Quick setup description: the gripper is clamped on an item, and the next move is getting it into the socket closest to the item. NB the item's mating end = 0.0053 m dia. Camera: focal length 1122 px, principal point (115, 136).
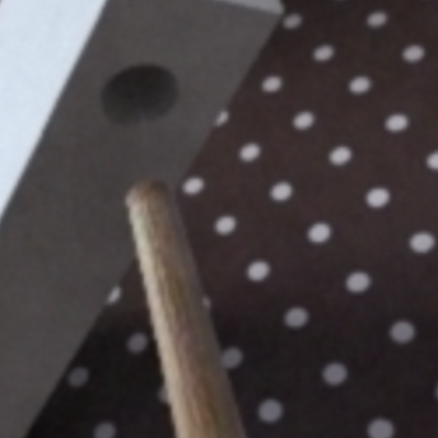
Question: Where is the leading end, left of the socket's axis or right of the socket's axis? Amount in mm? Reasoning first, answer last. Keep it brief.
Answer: Leading end at (149, 193), socket at (139, 95)
Gap along the axis ≈ 16.3 mm
Pushed straight in, it lands at (119, 89)
Its miss has a component of 17.8 px left
Scale that way ≈ 8.75 px/mm
Offset = 17.8 / 8.75 = 2.0 mm
Final answer: left, 2.0 mm
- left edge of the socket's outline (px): (100, 107)
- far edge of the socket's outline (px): (147, 123)
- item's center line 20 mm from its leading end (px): (190, 352)
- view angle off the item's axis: 48 degrees
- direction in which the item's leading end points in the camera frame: [-0.17, -0.69, 0.71]
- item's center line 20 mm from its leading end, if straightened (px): (195, 352)
